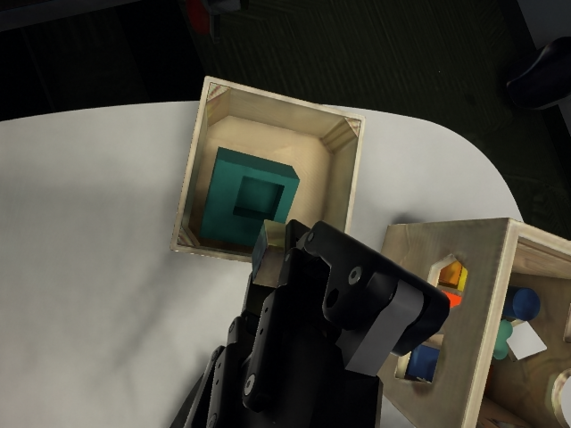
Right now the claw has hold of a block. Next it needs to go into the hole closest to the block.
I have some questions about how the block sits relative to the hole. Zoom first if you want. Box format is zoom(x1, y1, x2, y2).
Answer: zoom(210, 170, 340, 300)
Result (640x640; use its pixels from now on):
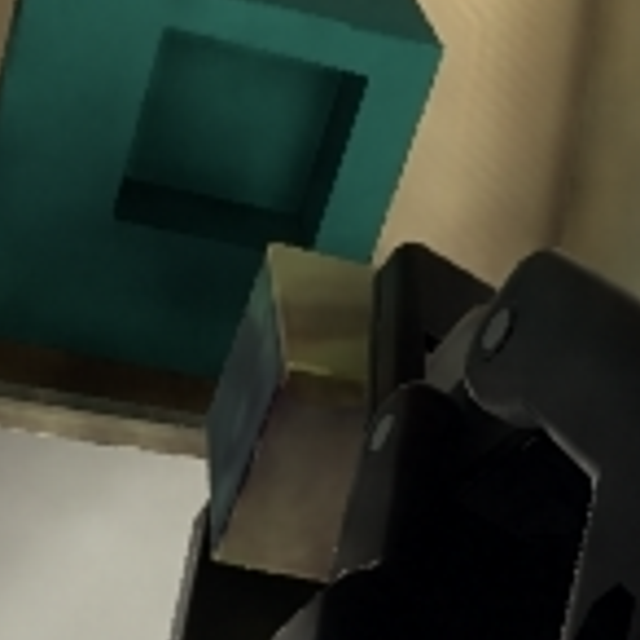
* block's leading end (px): (341, 358)
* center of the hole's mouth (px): (239, 148)
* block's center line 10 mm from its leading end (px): (350, 402)
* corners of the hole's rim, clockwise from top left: (163, 25), (370, 76), (309, 260), (110, 218)
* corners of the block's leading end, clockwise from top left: (270, 238), (482, 291), (405, 467), (202, 424)
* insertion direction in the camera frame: [-0.16, -0.44, 0.88]
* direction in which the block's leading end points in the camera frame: [-0.13, -0.48, 0.87]
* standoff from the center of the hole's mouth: 0.045 m
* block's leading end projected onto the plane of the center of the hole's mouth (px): (300, 206)
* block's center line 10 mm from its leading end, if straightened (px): (352, 400)
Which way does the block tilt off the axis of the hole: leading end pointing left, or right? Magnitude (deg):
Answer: 2 degrees right
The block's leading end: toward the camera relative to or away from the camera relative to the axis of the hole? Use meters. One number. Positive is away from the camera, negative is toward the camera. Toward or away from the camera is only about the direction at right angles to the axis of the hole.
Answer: 0.012
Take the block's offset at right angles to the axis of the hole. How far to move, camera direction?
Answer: 12 mm toward the camera.
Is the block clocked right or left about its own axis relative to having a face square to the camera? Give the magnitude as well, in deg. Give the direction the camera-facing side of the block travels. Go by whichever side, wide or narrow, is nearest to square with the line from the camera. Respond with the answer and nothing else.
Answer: 29 degrees right
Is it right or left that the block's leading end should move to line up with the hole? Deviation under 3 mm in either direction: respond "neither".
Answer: left
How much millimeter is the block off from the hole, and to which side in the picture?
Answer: 7 mm to the right
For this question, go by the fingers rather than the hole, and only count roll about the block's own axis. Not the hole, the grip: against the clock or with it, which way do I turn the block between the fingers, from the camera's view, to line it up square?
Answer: with
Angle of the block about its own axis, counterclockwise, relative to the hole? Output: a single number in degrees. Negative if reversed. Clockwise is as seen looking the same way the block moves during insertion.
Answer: -2
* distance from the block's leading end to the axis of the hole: 0.014 m
